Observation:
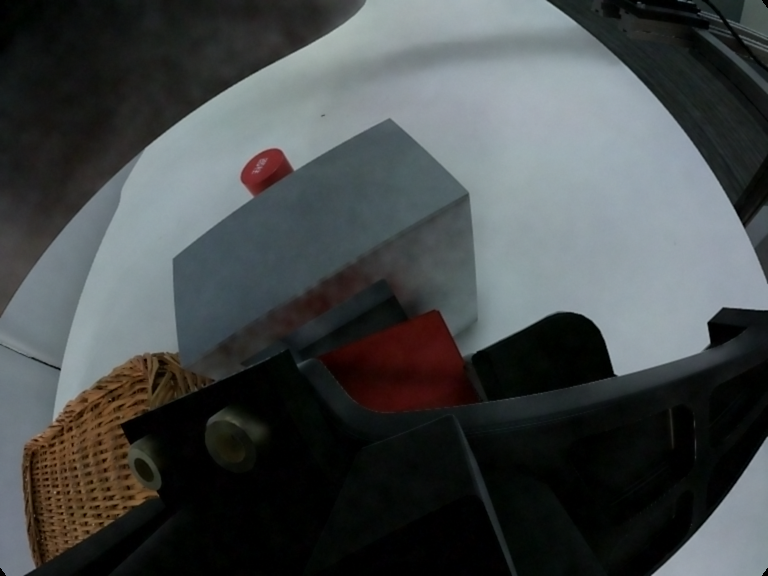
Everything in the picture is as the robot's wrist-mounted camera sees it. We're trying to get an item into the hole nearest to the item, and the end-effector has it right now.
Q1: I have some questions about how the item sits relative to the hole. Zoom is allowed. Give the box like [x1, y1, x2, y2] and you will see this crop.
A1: [130, 140, 560, 570]
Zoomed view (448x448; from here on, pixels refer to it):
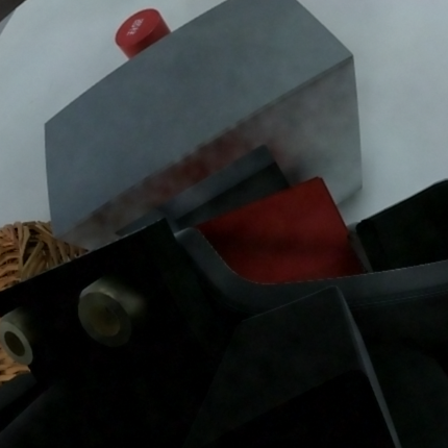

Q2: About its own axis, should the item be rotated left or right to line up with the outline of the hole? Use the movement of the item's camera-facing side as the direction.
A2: Left

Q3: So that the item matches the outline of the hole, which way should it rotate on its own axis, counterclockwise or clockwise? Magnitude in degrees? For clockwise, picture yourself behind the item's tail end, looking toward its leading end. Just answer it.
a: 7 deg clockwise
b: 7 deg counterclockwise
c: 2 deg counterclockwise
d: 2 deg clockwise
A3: b

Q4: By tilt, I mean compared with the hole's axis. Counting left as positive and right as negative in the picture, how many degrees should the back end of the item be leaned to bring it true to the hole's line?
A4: -5°

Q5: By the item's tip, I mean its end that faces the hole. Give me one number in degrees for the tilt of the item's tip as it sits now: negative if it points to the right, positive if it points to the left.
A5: -5°

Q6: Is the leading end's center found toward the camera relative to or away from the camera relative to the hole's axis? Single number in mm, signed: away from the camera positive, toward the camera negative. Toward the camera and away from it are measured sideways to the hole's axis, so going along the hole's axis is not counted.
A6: 13.9

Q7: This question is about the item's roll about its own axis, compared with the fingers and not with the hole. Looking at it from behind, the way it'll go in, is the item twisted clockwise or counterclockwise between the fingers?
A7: clockwise

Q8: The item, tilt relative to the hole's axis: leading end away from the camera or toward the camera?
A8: Toward

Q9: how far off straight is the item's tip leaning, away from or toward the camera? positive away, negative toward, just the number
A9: -2°

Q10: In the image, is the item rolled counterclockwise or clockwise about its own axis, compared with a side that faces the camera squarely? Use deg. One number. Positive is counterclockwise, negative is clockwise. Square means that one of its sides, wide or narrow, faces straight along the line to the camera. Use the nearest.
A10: 3

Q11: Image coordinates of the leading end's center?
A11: (258, 227)

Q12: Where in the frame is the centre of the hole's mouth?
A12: (219, 217)

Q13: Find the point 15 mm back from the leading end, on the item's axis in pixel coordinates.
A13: (272, 264)

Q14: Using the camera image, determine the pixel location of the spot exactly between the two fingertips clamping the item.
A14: (283, 280)

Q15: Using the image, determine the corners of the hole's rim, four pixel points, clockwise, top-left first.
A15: (112, 233), (264, 143), (300, 202), (192, 262)

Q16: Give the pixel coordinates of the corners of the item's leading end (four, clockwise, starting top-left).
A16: (170, 233), (320, 173), (320, 221), (215, 263)

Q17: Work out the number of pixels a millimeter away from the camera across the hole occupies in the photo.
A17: 1.3

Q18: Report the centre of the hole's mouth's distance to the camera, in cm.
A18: 11.4 cm

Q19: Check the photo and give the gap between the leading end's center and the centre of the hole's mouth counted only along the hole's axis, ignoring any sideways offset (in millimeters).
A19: 4.0

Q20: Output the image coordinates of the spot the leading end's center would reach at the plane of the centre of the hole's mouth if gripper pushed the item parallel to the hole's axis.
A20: (253, 218)

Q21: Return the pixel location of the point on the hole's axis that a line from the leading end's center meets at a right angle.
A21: (224, 227)
